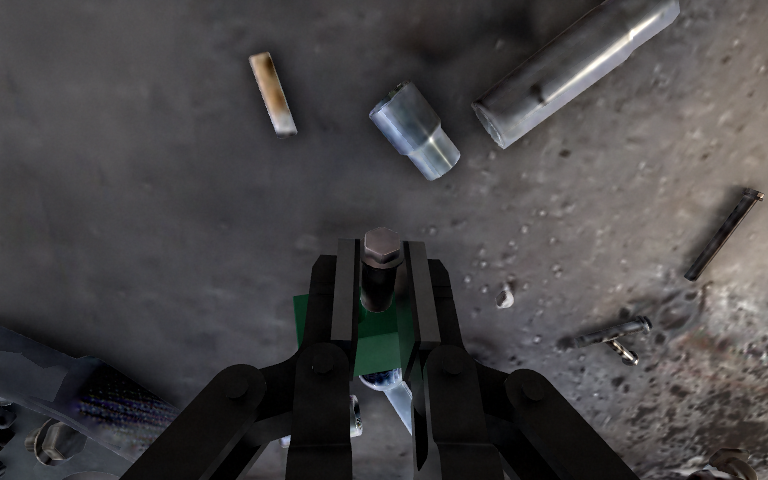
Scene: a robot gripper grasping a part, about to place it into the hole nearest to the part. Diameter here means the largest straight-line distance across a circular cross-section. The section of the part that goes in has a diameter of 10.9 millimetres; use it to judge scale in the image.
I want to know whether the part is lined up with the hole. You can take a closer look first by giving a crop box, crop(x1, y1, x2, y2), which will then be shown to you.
crop(280, 230, 440, 390)
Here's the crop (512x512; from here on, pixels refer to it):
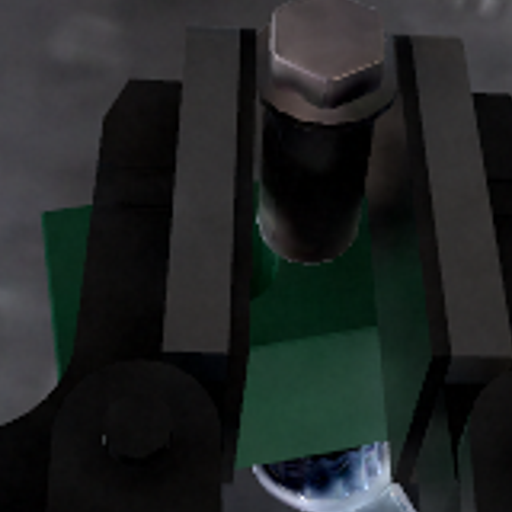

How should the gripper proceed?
Swing the part's tail end 3 degrees towards the camera, pivoting on its leading end. Move the part 0.0091 m left and 0.0031 m away from the camera. Then push it straight in.
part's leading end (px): x=308, y=222
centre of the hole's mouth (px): x=224, y=258
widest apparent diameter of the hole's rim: 110 px
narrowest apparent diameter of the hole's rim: 94 px
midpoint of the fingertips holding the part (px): x=314, y=144
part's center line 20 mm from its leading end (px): x=321, y=103
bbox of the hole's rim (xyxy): [169, 212, 279, 307]
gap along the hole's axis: 0.0139 m
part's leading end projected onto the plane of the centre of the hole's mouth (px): x=300, y=287
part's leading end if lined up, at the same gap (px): x=226, y=193
